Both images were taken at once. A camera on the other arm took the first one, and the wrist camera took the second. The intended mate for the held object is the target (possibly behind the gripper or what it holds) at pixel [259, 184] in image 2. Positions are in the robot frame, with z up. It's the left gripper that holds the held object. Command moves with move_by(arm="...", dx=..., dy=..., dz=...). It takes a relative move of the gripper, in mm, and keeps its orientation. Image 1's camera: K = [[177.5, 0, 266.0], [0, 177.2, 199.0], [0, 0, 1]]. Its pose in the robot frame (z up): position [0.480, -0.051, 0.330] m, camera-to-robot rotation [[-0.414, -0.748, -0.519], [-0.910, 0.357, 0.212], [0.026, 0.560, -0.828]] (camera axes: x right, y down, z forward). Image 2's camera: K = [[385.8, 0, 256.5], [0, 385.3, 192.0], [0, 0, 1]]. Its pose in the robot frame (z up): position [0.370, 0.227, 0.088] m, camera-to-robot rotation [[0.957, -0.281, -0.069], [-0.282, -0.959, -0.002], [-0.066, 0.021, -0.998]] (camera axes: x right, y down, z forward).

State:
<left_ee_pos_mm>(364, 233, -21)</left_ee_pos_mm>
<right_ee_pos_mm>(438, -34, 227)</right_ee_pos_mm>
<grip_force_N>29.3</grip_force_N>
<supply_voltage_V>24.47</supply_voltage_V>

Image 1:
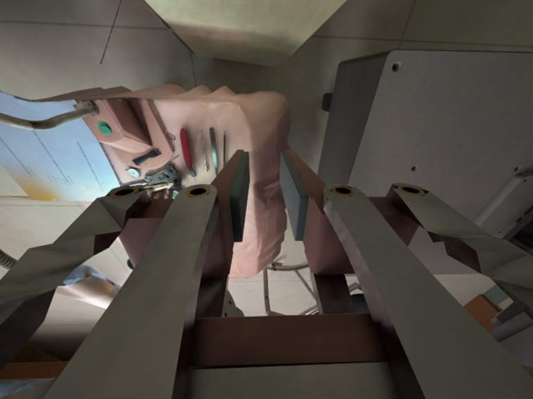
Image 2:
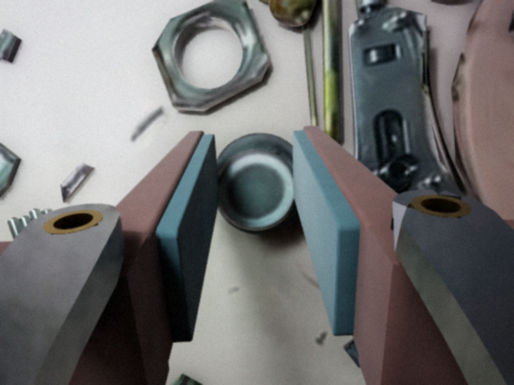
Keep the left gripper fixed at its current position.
move_by(arm="left", dx=0, dy=0, dz=0)
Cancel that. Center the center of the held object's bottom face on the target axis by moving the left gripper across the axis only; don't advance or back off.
move_by(arm="left", dx=1, dy=1, dz=0)
